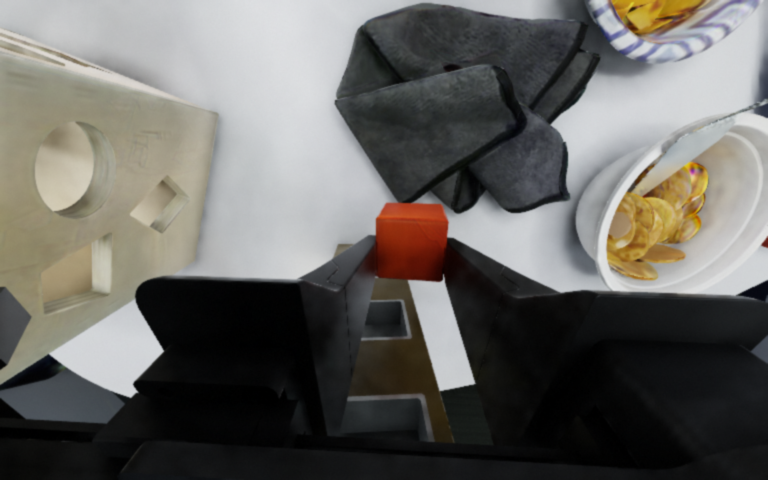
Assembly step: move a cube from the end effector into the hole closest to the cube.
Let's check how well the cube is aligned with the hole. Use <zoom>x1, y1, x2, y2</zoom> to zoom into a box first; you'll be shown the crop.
<zoom>330, 190, 540, 400</zoom>
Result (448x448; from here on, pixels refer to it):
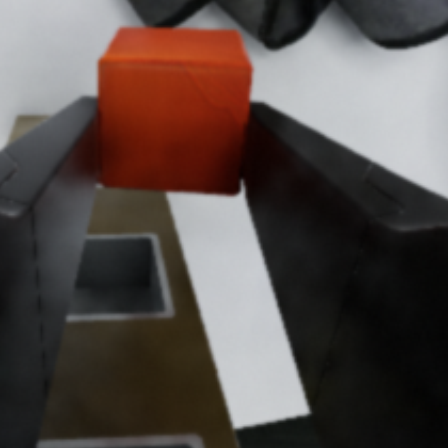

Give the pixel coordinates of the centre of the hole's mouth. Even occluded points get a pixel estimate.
(97,272)

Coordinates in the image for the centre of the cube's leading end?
(170,162)

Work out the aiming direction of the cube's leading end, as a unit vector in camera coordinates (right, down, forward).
[0.00, 0.93, 0.37]

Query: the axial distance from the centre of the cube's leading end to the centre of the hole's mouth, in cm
3.23 cm

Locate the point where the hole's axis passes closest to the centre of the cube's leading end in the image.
(96,159)

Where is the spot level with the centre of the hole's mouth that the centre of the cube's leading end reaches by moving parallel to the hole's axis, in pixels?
(165,276)

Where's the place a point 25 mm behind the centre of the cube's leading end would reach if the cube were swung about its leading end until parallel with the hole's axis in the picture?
(175,58)

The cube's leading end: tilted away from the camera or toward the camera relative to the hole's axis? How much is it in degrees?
away, 1.7°

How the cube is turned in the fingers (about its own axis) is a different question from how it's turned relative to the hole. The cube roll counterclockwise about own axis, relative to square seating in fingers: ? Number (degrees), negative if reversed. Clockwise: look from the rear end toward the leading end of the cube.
-5.5

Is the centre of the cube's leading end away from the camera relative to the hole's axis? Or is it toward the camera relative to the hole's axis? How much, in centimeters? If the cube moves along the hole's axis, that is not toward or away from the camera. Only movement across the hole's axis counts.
toward, 0.08 cm

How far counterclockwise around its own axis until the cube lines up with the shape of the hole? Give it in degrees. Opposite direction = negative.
+10.6

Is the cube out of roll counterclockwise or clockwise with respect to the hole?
clockwise

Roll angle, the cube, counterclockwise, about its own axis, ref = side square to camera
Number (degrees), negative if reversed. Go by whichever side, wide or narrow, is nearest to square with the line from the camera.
-1.0

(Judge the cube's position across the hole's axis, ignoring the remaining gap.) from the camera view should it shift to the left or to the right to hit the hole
to the left
